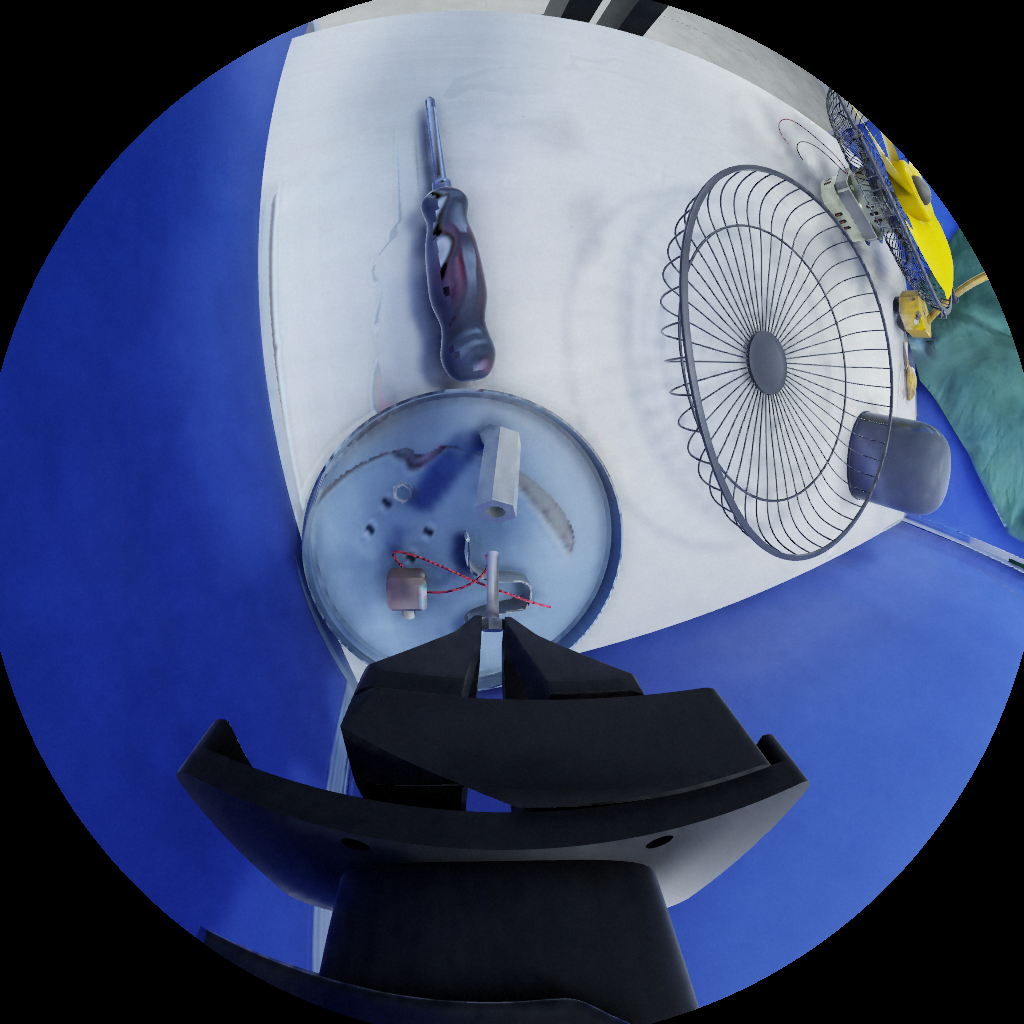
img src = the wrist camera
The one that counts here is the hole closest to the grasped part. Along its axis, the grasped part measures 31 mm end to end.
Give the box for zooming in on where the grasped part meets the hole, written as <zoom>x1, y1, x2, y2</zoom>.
<zoom>430, 490, 580, 640</zoom>
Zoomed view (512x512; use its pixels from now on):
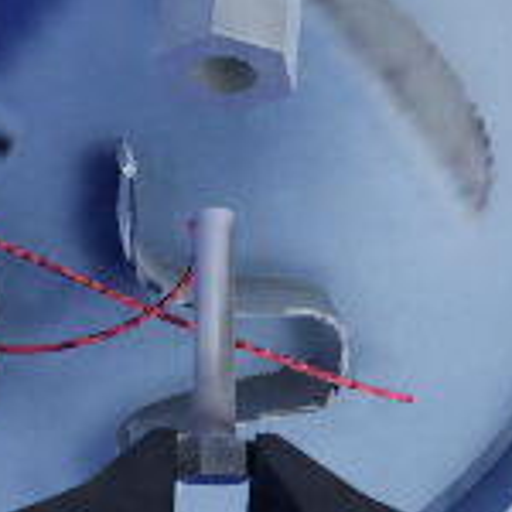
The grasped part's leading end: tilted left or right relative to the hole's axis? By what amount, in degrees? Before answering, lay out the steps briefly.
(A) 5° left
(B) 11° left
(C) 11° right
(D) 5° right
Leading end at (214, 214)
30 mm back along its center line: (214, 471)
If it were straight, that would be at (190, 463)
The difference has a component of 24.8 px right
At about 9.29 px/mm, that's 24.8 / 9.29 = 2.7 mm
Its back end leans asin(2.7 / 30) = 5° that way, so its leading end points left
Answer: A
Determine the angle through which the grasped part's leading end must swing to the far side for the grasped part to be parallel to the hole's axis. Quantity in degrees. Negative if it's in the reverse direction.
7
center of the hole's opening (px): (225, 75)
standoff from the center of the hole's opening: 19.3 mm
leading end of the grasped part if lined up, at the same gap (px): (211, 213)
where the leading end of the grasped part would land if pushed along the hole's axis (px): (228, 76)
